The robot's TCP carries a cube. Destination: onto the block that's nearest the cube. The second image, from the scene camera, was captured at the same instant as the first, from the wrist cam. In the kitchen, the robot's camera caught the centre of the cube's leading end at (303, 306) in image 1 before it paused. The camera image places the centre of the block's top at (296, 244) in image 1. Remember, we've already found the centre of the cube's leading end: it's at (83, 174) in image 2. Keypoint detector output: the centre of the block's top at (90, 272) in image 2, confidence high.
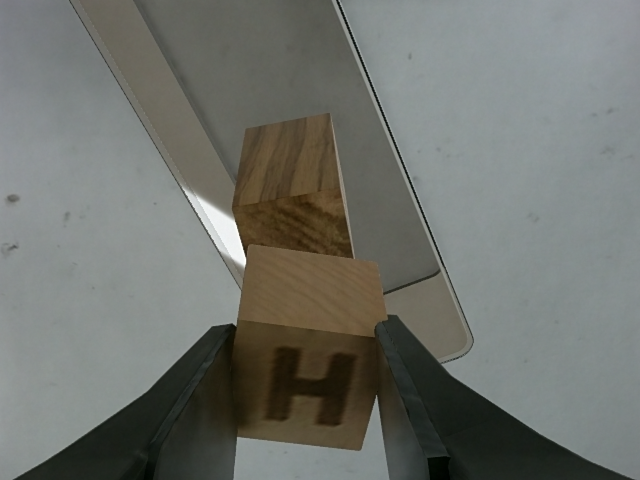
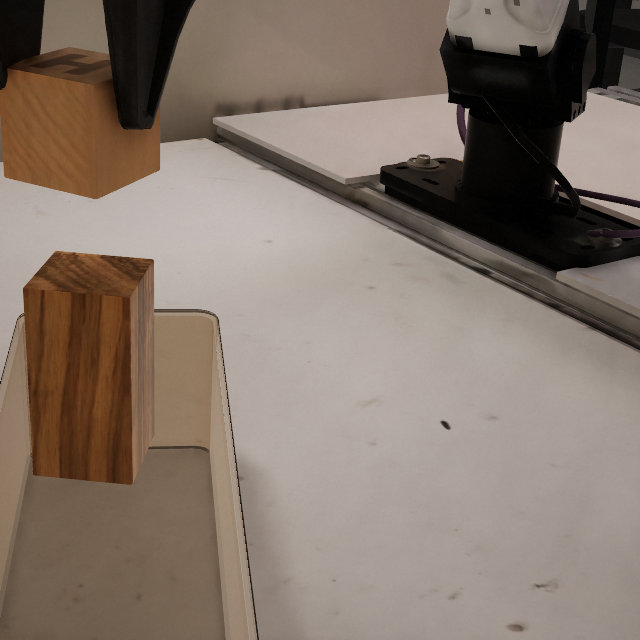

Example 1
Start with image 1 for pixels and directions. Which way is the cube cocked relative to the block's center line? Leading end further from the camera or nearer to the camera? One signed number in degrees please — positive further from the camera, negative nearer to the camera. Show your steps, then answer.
Leading end at (303, 306)
20 mm back along its center line: (303, 359)
If it were straight, that would be at (304, 361)
The difference has a component of 1.8 px nearer to the camera
At about 3.73 px/mm, that's 1.8 / 3.73 = 0.5 mm
Its rear end leans asin(0.5 / 20) = 1° that way, so its leading end points further from the camera
Final answer: 1
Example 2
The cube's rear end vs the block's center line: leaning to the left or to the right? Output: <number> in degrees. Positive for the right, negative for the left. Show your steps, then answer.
Leading end at (303, 306)
20 mm back along its center line: (303, 359)
If it were straight, that would be at (304, 361)
The difference has a component of 1.0 px to the left
At about 4.77 px/mm, that's 1.0 / 4.77 = 0.2 mm
Its rear end leans asin(0.2 / 20) = 1° that way, so its leading end points to the right
Final answer: -1
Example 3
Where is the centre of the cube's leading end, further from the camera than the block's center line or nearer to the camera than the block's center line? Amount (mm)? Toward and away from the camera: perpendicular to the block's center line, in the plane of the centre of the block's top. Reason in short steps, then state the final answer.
Image 1: leading end at (303, 306), block at (296, 244)
Image 2: leading end at (83, 174), block at (90, 272)
Let g be the gap along the axis, d the offset away from image 1's camera, and s the offset to the right in image 1
s ≈ 1.5 mm
In image 1 it looks 14.4 mm out along the axis: 0.5 g + 0.86 d - 0.01 s = 14.4
In image 2 it looks 26.3 mm out along the axis: 0.93 g + 0.33 d + 0.17 s = 26.3
Solving: g = 27.8 mm, d = 0.6 mm
Final answer: further, 0.6 mm
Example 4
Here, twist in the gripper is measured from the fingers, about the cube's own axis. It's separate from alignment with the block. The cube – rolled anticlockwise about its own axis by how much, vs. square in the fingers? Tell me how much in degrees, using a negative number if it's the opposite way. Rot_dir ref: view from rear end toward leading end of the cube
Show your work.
Across its leading end, its midline runs from (240, 297) to (364, 314)
Square in the fingers, that would run from (240, 309) to (366, 302)
So it's rolled about 13° clockwise
Final answer: -13
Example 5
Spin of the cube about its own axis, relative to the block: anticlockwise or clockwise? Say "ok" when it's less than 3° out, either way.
clockwise
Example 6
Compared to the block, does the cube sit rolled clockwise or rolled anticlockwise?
clockwise
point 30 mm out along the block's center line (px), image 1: (296, 309)
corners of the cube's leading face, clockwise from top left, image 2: (3, 178), (72, 150), (160, 170), (96, 200)
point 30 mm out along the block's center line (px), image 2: (88, 167)
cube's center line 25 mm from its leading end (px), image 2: (81, 81)
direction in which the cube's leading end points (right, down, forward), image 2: [-0.06, 0.90, 0.43]
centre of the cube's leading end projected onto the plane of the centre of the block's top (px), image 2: (86, 271)
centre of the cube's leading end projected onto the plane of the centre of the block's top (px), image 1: (302, 246)
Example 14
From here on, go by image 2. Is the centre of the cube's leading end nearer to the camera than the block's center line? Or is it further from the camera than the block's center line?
further
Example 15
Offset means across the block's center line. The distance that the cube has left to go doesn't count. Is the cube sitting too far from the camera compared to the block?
Yes
